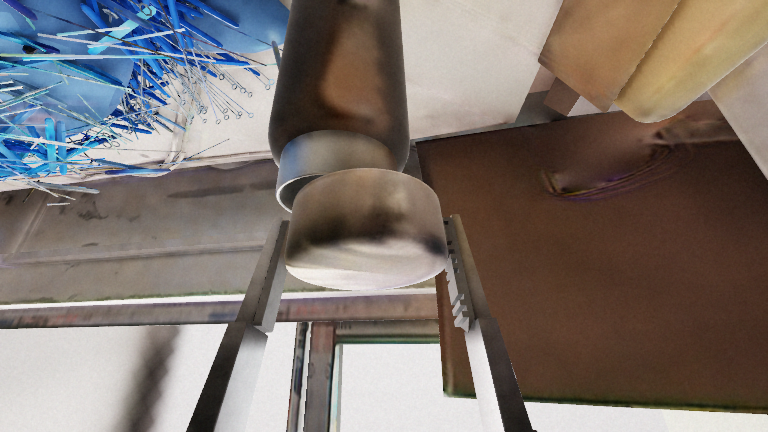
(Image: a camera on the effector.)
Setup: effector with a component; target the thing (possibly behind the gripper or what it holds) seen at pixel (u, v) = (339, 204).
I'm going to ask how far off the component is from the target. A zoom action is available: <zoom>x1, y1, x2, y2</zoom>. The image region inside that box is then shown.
<zoom>160, 50, 530, 420</zoom>
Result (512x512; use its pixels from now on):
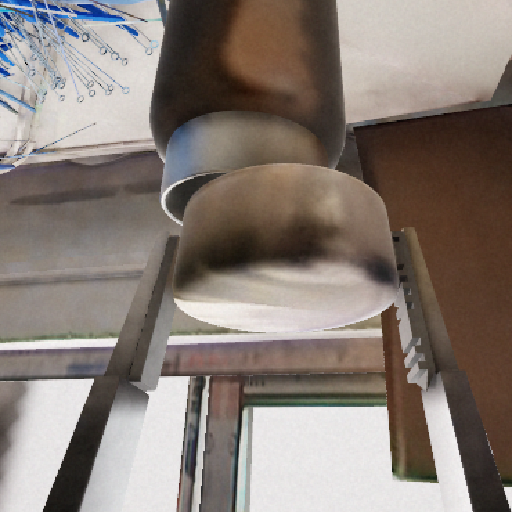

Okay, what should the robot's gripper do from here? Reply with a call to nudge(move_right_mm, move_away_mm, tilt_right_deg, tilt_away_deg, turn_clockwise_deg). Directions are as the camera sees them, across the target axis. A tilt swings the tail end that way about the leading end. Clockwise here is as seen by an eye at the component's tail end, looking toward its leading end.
nudge(-13.9, 3.7, 0, 8, 0)

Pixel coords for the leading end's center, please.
(287, 229)

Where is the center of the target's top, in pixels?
(248, 213)

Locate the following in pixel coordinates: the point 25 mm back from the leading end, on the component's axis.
(287, 298)

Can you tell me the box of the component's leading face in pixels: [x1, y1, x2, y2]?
[184, 164, 387, 269]

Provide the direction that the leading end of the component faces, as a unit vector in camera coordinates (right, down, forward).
[-0.04, -0.86, 0.51]

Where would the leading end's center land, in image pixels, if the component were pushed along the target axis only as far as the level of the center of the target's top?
(287, 210)

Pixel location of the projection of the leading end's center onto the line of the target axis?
(247, 232)
